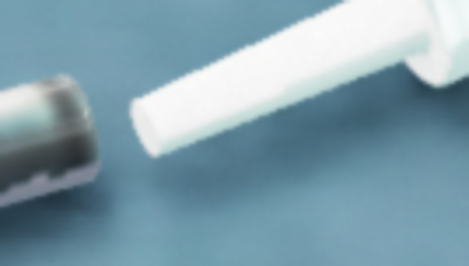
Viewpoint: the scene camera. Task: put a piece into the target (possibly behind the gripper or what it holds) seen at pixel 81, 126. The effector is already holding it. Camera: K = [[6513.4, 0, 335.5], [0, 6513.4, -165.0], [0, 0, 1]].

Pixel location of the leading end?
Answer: (145, 128)
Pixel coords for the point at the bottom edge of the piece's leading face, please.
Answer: (156, 157)
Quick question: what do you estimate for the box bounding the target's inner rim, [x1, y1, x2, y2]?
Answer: [64, 82, 99, 170]
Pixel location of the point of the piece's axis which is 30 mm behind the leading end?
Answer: (402, 18)
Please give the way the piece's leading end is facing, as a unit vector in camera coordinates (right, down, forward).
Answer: [-0.86, 0.36, -0.36]
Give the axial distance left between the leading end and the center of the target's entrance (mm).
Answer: 5.5 mm
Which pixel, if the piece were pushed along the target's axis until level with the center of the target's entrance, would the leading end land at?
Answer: (94, 142)
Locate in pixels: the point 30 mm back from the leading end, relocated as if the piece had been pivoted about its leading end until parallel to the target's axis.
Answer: (419, 53)
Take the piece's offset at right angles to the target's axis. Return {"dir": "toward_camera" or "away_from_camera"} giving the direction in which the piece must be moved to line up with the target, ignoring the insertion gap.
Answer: {"dir": "away_from_camera"}
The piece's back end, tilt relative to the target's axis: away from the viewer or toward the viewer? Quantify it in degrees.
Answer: Away, 2°
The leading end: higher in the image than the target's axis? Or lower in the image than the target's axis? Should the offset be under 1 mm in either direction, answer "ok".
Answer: Lower
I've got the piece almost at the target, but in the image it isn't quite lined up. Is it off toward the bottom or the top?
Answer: bottom
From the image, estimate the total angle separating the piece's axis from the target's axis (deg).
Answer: 8°
